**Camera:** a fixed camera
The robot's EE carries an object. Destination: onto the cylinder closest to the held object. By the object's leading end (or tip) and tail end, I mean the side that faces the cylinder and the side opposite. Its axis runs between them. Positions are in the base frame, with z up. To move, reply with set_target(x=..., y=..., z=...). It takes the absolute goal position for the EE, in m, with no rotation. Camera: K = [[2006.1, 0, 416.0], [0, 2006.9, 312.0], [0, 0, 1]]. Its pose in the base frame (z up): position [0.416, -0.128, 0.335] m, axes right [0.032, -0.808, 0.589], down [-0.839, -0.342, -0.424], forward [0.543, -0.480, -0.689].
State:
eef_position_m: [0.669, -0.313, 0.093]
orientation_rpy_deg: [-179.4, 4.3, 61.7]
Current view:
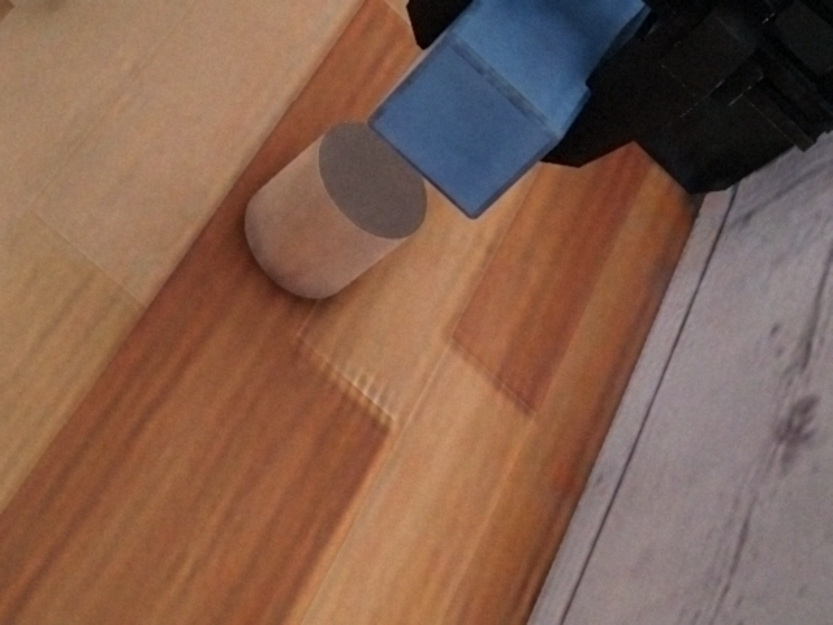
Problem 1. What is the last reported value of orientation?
[-179.4, 4.3, 61.7]
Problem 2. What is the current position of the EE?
[0.669, -0.313, 0.093]
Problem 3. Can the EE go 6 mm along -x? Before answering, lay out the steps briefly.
Now at [0.669, -0.313, 0.093]
Move by [-0.006, 0.000, 0.000]
x: 0.669 - 0.006 = 0.663
y: -0.313 + 0.000 = -0.313
z: 0.093 + 0.000 = 0.093
Final answer: set_target(x=0.663, y=-0.313, z=0.093)
